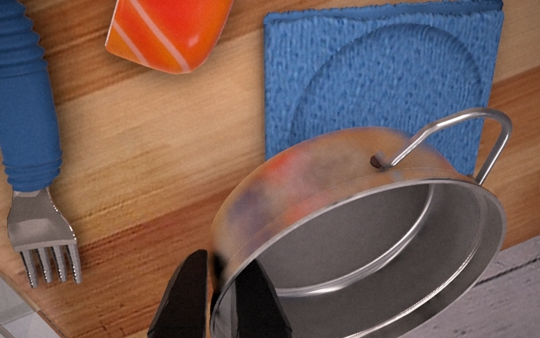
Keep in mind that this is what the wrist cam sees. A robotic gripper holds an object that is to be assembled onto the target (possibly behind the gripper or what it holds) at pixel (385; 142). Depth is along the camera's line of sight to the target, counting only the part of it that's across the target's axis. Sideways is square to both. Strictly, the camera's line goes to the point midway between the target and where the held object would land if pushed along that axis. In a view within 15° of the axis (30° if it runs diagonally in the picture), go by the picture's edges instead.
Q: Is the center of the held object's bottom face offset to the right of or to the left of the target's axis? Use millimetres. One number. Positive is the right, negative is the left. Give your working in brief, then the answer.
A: Leading end at [327, 221], target at [385, 142]
Gap along the axis ≈ 39.5 mm
Pushed straight on, it lands at [297, 167]
Its miss has a component of 85.0 px to the left
Scale that way ≈ 2.25 px/mm
Offset = 85.0 / 2.25 = 37.8 mm
Answer: -37.8

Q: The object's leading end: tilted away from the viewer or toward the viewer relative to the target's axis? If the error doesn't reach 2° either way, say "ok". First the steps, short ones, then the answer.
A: If it were straight, the object would be seen about 43° from end-on
It's seen about 55° from end-on
Its tail end leans 55 - 43 = 12° away from the viewer, so its leading end points toward the viewer
Answer: toward

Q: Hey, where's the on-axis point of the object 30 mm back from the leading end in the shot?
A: [361, 289]
